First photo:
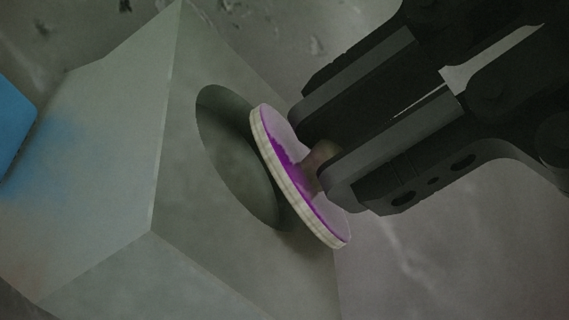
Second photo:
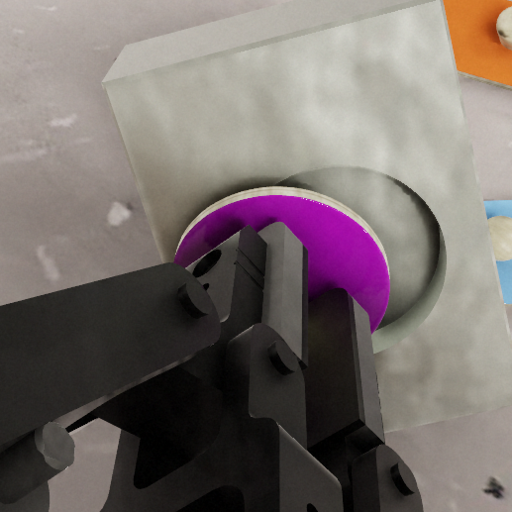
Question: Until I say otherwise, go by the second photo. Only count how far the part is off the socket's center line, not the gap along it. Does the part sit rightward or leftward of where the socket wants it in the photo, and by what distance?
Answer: Leftward, 11.4 mm
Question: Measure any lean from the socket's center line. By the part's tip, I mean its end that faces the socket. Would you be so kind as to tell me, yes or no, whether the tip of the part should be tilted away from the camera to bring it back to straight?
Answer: Yes
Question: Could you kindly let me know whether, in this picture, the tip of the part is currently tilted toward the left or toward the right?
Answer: The tip is tilted toward the right.
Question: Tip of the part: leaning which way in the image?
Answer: Right
